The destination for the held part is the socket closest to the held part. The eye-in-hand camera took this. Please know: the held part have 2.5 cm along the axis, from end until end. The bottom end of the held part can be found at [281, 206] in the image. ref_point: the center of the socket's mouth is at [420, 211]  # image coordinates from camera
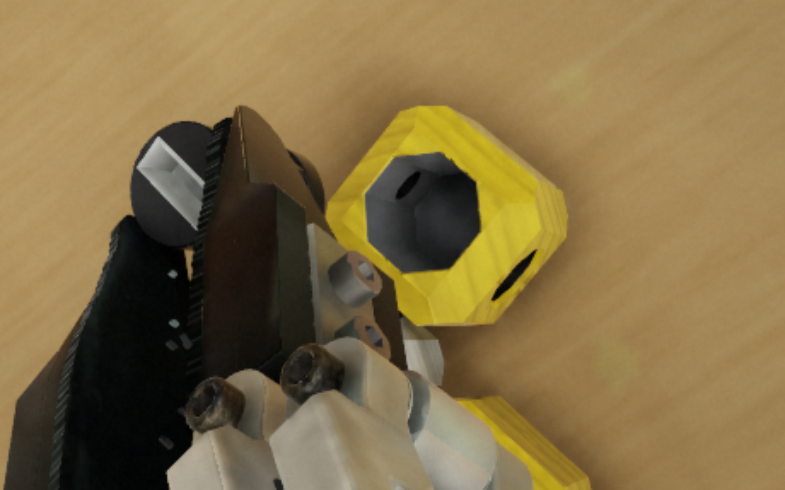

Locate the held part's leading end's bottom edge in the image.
[268, 260]

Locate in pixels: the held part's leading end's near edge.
[328, 217]

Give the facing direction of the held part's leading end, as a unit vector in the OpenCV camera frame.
[0.57, 0.15, 0.81]

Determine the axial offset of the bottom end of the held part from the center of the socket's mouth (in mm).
14.8

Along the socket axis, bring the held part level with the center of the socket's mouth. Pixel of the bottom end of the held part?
[318, 214]

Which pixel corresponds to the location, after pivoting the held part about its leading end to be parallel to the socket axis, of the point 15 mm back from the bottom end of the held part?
[239, 196]

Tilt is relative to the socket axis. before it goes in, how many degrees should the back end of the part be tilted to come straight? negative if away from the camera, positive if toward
+10°

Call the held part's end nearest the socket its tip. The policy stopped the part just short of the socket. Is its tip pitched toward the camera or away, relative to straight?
Its tip is pitched toward the camera.

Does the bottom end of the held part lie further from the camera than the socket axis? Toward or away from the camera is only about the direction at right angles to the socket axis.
yes
